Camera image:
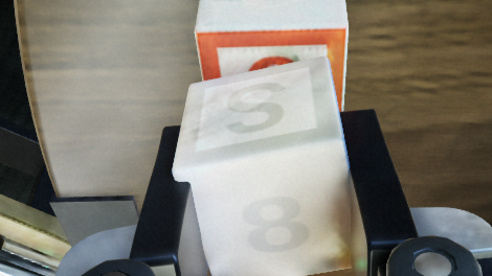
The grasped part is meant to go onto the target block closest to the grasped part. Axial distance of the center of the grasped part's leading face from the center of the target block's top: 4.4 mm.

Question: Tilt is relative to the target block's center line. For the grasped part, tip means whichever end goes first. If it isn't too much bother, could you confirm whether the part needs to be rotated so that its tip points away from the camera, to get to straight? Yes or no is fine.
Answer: No
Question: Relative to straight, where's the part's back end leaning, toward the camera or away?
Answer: It's leaning toward the camera.
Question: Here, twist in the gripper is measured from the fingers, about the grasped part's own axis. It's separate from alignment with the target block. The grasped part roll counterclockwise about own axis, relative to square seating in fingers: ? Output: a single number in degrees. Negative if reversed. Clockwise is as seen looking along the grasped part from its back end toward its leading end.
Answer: 8
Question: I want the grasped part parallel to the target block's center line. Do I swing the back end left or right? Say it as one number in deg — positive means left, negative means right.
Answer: 0
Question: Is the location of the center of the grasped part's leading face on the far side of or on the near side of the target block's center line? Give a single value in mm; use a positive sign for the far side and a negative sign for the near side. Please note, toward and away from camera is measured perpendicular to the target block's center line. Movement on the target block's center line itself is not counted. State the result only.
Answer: 8
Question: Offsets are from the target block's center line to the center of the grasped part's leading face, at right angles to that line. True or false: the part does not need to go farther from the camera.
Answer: True
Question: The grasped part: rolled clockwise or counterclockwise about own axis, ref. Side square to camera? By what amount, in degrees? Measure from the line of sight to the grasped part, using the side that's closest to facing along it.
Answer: 12° counterclockwise
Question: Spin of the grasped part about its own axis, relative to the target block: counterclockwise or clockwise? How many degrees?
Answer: 10° counterclockwise
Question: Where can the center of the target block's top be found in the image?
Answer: (273, 87)
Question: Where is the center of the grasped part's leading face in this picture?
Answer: (272, 128)
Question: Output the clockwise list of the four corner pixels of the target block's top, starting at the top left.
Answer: (192, 31), (350, 25), (342, 134), (210, 138)
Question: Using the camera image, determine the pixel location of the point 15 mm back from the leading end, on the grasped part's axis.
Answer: (273, 169)
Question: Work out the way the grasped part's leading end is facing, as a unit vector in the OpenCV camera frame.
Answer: [0.00, -0.55, 0.84]
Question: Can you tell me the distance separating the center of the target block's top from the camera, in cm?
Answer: 12.7 cm
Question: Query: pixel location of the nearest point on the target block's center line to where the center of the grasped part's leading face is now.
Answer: (273, 102)
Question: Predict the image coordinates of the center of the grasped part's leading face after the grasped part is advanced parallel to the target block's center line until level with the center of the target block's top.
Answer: (272, 113)
